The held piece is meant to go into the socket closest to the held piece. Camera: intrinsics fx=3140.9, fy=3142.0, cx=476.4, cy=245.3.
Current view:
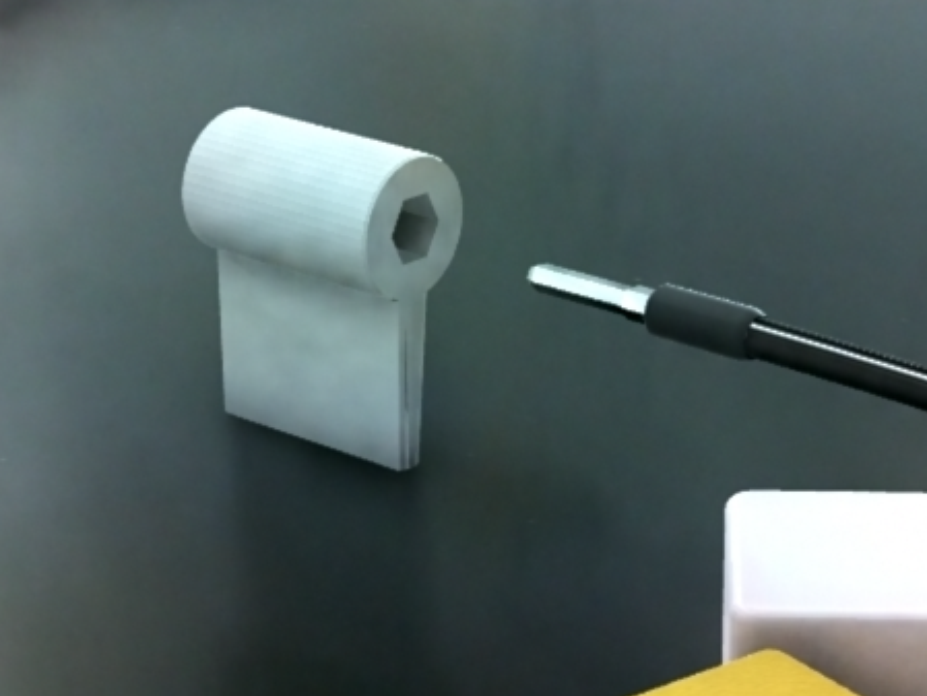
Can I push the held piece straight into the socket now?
Yes. It's lined up and straight, so push it straight in.
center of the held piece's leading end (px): (533, 275)
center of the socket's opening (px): (415, 228)
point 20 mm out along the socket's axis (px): (528, 260)
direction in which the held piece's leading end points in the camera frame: [-0.77, -0.21, 0.60]
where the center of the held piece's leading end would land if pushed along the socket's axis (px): (412, 241)
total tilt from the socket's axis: 0°
